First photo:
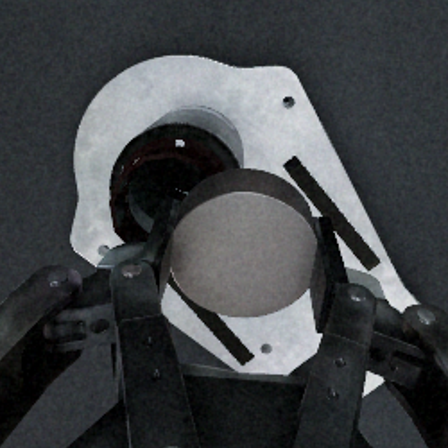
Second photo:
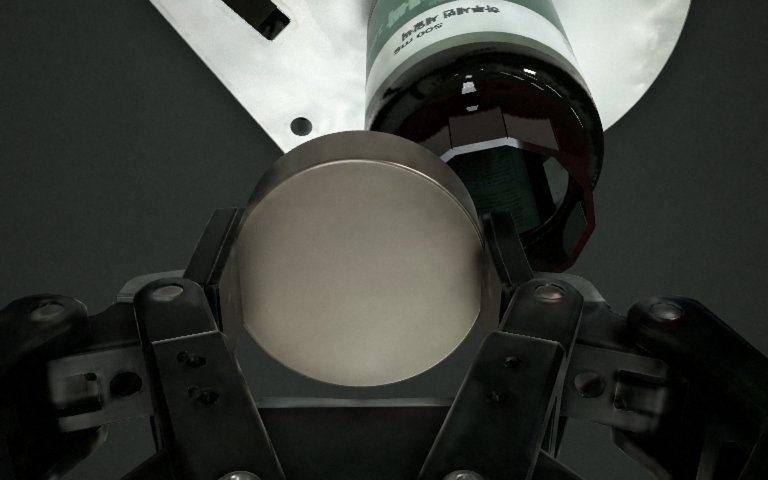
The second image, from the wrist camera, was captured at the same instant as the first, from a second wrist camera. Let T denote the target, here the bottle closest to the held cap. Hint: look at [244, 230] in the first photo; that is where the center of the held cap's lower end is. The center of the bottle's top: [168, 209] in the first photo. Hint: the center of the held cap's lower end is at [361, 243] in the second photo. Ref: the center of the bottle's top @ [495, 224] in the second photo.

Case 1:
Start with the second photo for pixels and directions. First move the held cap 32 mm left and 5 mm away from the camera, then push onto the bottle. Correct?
Not yet. That move goes the wrong way. Tilt the held cap's tail end 13° away from the camera, pivoting on its leading end. Shift the held cap 32 mm right and 5 mm away from the camera. Then push it straight on.
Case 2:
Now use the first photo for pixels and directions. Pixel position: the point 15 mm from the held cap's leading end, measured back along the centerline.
[244, 253]
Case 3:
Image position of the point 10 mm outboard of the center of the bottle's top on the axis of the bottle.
[164, 218]
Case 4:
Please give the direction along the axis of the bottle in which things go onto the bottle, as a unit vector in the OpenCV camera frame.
[-0.02, -0.15, 0.99]
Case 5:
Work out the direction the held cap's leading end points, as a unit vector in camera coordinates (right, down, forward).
[0.00, -0.36, 0.93]
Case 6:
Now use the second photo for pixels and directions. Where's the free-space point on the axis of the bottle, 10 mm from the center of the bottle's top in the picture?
[499, 251]
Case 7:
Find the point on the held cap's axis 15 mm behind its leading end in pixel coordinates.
[359, 274]
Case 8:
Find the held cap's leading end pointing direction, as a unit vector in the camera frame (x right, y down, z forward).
[0.00, -0.43, 0.90]
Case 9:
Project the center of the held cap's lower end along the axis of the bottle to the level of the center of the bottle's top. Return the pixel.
[361, 218]
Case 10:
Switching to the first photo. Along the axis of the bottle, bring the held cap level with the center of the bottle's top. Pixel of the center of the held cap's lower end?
[244, 221]
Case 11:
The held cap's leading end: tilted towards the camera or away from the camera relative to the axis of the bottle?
towards
